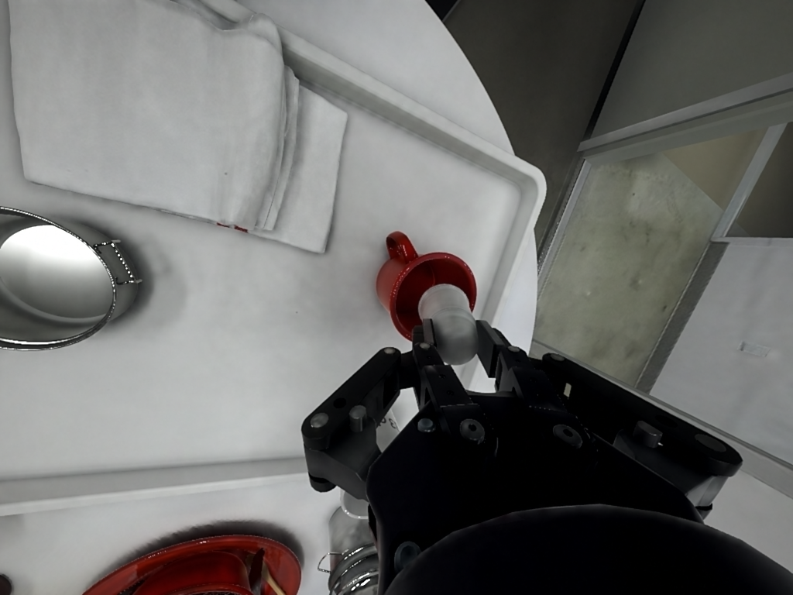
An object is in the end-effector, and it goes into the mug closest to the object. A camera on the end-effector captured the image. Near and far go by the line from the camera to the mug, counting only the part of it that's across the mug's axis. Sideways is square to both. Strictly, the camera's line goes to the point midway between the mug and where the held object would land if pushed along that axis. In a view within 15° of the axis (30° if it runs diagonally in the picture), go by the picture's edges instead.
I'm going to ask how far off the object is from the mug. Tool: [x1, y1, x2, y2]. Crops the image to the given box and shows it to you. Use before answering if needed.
[350, 200, 590, 440]
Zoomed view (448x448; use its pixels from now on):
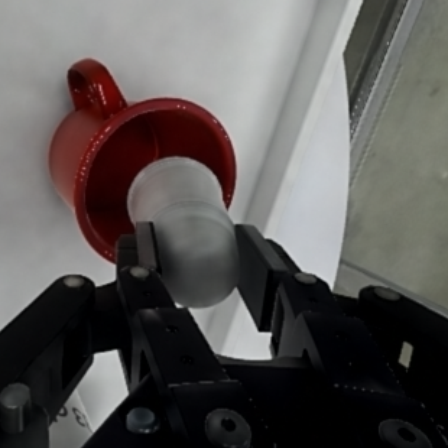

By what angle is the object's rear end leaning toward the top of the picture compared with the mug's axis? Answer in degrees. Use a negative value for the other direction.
-14

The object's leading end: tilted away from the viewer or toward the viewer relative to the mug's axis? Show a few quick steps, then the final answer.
Leading end at (174,201)
50 mm back along its center line: (191,249)
If it were straight, that would be at (239,240)
The difference has a component of 29.5 px toward the viewer
At about 2.03 px/mm, that's 29.5 / 2.03 = 14.5 mm
Its rear end leans asin(14.5 / 50) = 17° that way, so its leading end points away from the viewer
Final answer: Away

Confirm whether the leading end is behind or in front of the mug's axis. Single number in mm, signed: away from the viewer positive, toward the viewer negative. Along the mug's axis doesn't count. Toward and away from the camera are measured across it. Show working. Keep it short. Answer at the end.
Leading end at (174,201), mug at (162,189)
Gap along the axis ≈ 9.8 mm
Pushed straight in, it lands at (164,195)
Its miss has a component of 4.8 px away from the viewer
Scale that way ≈ 1.66 px/mm
Offset = 4.8 / 1.66 = 2.9 mm
Final answer: 2.9

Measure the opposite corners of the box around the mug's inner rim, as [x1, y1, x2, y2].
[85, 108, 231, 263]

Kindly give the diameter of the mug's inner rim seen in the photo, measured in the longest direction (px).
162

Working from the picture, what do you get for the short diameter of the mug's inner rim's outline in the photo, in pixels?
138

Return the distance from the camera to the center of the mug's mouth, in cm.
22.2 cm

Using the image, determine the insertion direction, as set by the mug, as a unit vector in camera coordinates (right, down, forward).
[-0.32, -0.26, 0.91]

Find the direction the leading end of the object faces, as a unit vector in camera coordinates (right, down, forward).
[0.06, -0.32, 0.95]
